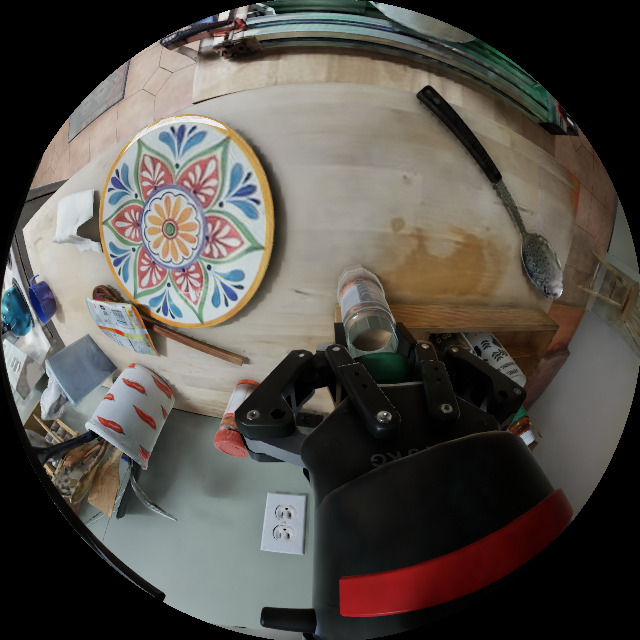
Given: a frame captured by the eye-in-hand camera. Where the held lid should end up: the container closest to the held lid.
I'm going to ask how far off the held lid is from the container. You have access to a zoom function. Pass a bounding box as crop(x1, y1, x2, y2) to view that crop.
crop(310, 300, 420, 410)
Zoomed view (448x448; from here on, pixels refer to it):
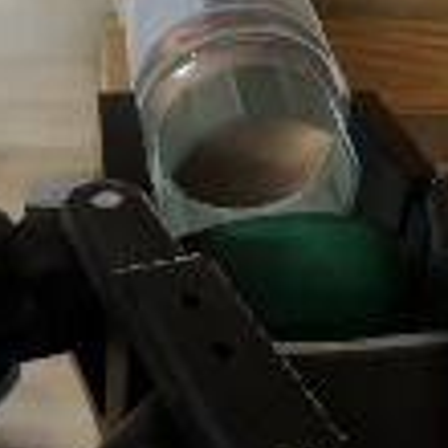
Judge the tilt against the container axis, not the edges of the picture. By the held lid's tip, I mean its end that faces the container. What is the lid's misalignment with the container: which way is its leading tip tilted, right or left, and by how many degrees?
Right, 8 degrees
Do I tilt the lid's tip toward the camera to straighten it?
No.
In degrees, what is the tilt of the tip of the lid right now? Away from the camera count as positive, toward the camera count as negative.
-25°
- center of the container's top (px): (260, 194)
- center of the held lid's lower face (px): (275, 261)
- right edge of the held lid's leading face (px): (402, 245)
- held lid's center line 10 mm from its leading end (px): (280, 324)
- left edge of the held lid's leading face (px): (149, 274)
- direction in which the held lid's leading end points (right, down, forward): [0.03, -0.86, 0.52]
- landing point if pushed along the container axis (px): (259, 194)
